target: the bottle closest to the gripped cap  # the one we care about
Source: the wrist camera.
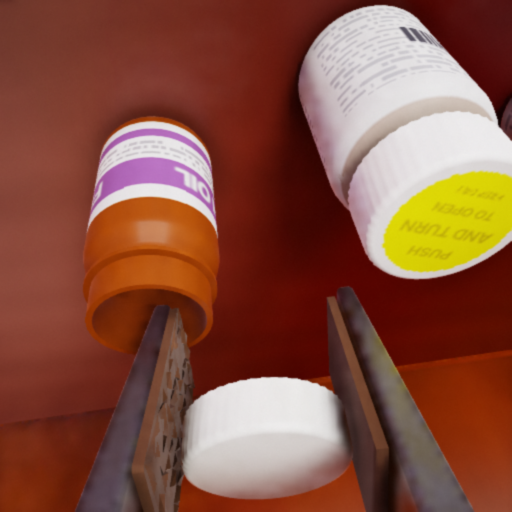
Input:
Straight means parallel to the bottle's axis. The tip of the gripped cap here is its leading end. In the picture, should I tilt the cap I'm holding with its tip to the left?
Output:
Yes
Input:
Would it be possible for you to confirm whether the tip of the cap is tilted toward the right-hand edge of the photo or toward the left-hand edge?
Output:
It is tilted toward the right-hand edge.
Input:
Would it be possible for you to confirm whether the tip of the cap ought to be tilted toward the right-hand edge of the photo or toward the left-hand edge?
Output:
It ought to be tilted toward the left-hand edge.
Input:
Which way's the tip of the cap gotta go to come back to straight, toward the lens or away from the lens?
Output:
Toward
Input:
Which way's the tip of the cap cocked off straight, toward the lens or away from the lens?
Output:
Away
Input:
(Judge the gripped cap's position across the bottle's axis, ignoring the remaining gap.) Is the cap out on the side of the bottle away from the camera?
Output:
Yes
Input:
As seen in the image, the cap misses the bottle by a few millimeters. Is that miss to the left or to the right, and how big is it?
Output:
To the right, 26 mm
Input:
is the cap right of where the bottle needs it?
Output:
yes
